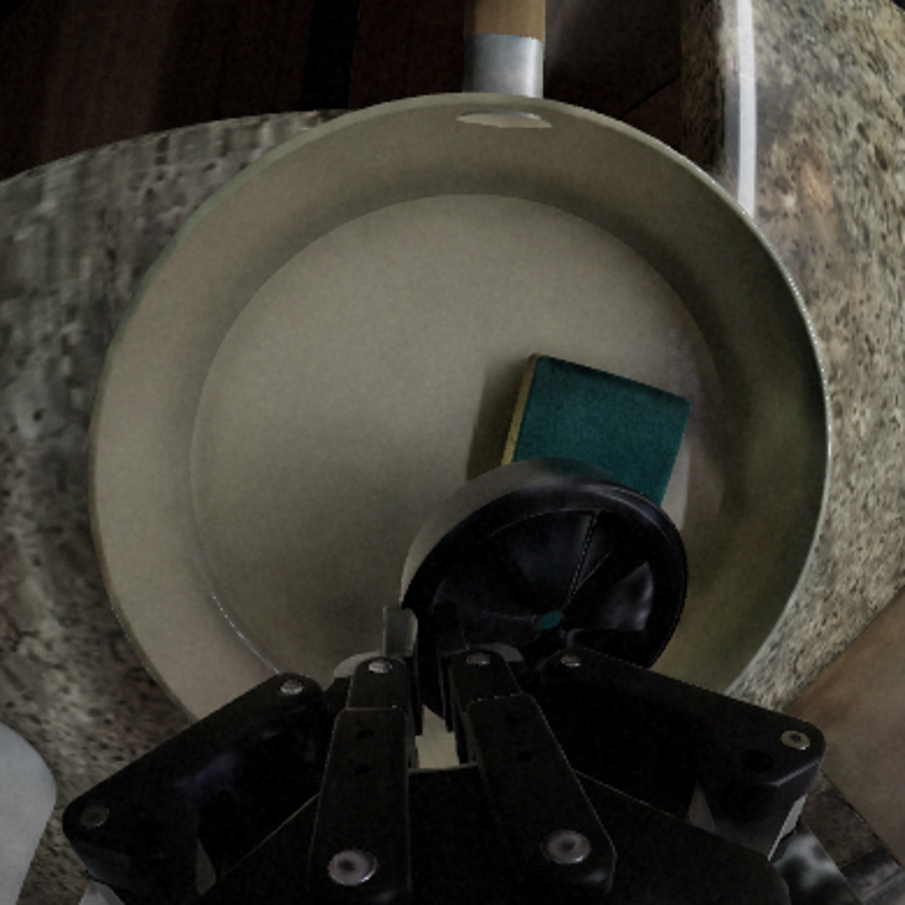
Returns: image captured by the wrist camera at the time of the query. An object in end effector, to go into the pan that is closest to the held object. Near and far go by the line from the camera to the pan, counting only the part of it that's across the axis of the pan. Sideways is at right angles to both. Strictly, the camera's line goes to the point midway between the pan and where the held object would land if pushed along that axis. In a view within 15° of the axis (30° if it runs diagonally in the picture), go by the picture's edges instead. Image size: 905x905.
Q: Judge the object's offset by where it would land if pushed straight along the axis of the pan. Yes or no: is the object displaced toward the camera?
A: No

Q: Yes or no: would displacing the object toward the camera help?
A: Yes

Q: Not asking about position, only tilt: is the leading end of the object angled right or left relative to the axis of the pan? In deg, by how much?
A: left, 1°

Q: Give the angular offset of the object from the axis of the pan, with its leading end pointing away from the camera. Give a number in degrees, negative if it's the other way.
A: -2
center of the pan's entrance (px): (505, 533)
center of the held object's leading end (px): (533, 579)
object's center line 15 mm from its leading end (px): (547, 601)
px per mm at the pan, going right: 3.0
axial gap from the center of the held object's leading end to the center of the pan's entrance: 5 mm
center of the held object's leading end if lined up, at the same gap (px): (509, 538)
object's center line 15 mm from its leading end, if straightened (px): (545, 600)
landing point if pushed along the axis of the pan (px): (529, 573)
